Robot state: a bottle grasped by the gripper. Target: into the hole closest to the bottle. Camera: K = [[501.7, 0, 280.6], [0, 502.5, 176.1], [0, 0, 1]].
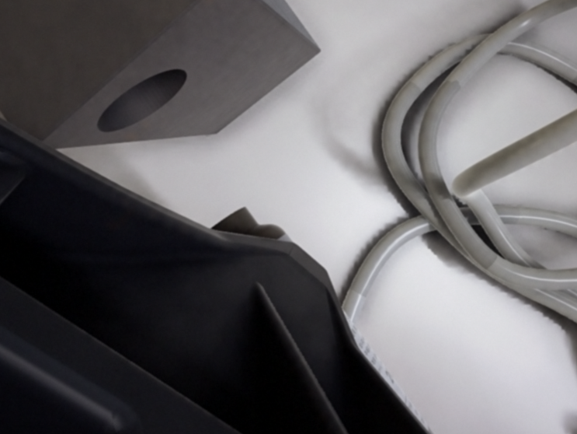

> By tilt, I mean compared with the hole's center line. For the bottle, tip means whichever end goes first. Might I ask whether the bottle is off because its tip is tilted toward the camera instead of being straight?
No
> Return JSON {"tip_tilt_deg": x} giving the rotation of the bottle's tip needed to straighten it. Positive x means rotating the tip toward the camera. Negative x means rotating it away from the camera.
{"tip_tilt_deg": 4}
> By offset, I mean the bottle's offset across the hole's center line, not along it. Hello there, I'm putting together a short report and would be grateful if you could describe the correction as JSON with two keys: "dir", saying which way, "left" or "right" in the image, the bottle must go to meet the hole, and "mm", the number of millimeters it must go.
{"dir": "right", "mm": 2.5}
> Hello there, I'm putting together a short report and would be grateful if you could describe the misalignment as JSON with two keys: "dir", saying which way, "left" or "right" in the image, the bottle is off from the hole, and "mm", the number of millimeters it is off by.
{"dir": "left", "mm": 2.5}
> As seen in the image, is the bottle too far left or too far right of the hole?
Too far left
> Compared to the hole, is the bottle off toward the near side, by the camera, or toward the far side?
Toward the near side, 1.6 mm.
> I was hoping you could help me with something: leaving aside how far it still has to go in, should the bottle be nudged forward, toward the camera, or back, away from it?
back
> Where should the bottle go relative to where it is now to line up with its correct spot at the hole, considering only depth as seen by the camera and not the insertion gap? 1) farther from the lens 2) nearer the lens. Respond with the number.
1
